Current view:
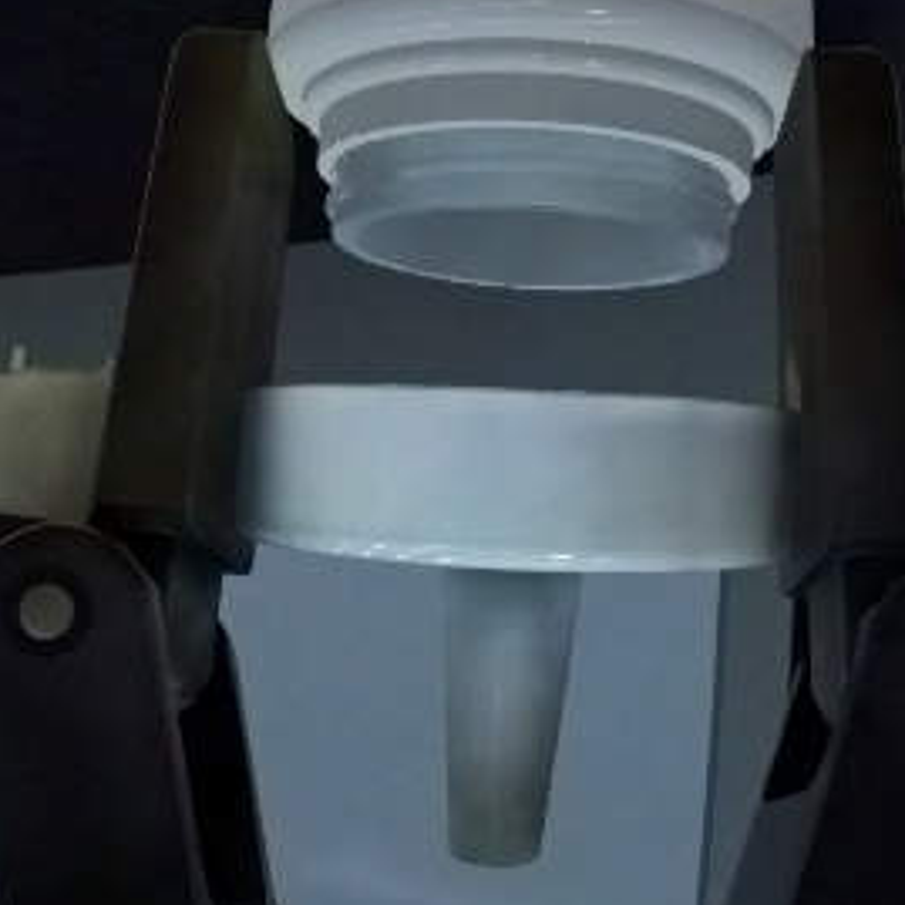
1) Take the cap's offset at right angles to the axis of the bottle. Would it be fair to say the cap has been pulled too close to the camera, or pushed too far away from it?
pulled

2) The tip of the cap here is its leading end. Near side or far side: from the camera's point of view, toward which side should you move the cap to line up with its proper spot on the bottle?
Far side

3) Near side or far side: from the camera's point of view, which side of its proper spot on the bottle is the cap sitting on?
Near side

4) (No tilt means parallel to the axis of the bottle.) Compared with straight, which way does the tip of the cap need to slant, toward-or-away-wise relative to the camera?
Away from the camera
